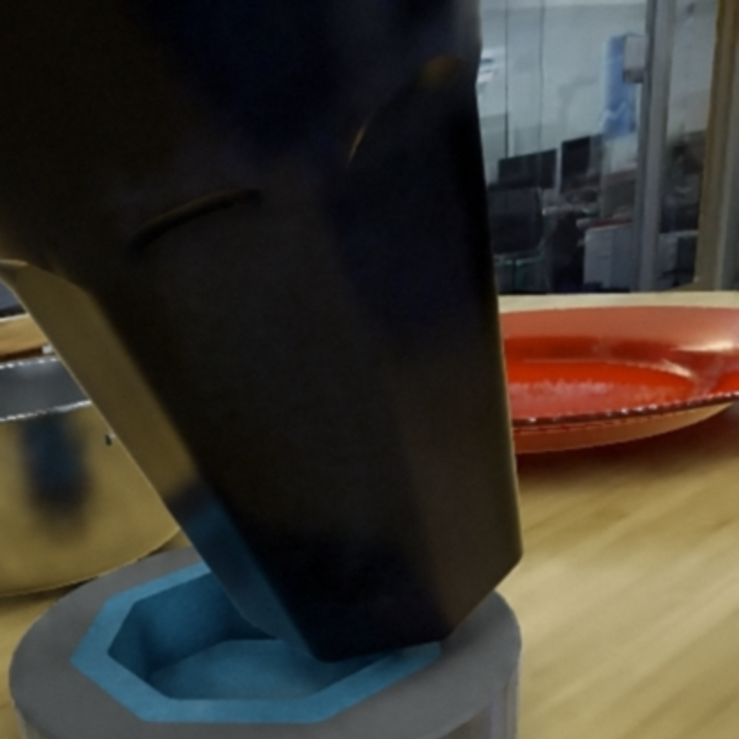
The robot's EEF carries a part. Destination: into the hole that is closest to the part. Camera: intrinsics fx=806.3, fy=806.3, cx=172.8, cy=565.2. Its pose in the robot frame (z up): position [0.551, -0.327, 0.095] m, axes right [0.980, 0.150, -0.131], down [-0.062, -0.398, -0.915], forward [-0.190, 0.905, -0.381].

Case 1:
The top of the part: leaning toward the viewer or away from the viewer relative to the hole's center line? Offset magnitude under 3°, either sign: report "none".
toward
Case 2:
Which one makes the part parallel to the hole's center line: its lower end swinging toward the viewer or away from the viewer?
toward
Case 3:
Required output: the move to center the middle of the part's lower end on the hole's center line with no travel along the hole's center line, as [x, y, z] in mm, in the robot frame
[-23.3, -4.3, 0.0]
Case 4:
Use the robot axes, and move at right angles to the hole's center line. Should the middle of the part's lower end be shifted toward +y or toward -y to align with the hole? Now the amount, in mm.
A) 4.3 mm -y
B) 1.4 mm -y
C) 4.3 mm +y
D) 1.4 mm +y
A
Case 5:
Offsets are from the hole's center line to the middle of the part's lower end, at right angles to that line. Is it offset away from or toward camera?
Away
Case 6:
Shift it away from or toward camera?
Toward
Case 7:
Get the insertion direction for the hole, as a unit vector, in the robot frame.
[0.00, 0.00, -1.00]
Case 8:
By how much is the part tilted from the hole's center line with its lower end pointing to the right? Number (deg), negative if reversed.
+15.1
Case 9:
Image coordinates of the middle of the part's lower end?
(374, 556)
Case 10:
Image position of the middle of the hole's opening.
(253, 623)
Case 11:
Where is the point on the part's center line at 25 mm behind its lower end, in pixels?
(334, 451)
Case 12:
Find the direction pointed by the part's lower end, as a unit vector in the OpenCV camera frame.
[0.41, 0.70, 0.58]
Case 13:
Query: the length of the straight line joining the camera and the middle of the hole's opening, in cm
15.7 cm
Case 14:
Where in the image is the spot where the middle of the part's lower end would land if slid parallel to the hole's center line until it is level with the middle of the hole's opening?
(376, 606)
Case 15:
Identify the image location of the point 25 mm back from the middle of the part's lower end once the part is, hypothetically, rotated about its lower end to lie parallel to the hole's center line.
(368, 425)
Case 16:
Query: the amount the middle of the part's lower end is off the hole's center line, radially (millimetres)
23.7
